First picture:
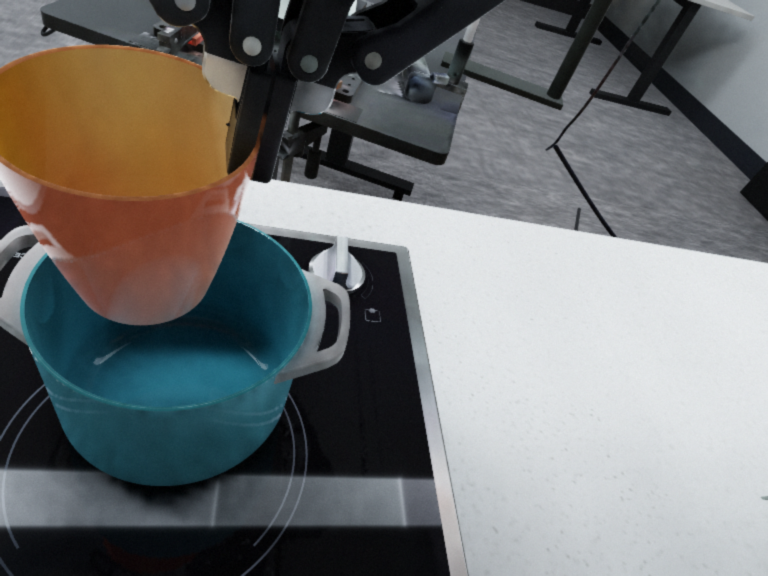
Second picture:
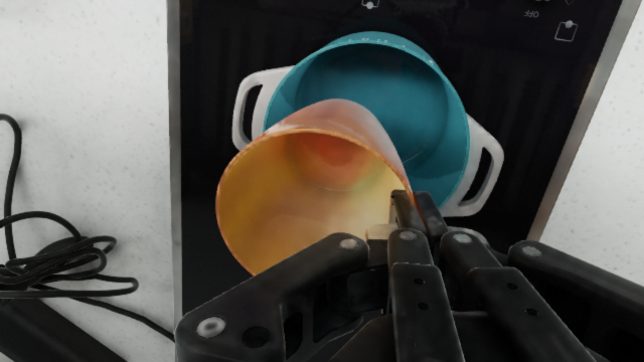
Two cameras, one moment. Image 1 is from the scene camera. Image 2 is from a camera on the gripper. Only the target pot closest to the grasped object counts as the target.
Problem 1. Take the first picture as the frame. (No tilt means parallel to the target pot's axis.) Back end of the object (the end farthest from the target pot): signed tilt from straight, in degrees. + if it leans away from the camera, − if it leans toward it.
-4°
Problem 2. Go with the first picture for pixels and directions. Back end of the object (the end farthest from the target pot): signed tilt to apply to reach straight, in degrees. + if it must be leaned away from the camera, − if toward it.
4°
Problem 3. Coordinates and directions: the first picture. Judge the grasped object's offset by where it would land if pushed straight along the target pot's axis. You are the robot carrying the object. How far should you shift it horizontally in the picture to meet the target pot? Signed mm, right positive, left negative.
+12.6 mm
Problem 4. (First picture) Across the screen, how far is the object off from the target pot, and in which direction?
12.6 mm to the left
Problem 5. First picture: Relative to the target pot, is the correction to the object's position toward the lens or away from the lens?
Toward the lens
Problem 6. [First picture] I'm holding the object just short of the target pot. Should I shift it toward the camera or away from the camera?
I should shift it toward the camera.
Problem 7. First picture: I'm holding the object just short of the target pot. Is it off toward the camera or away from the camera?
It's off away from the camera.
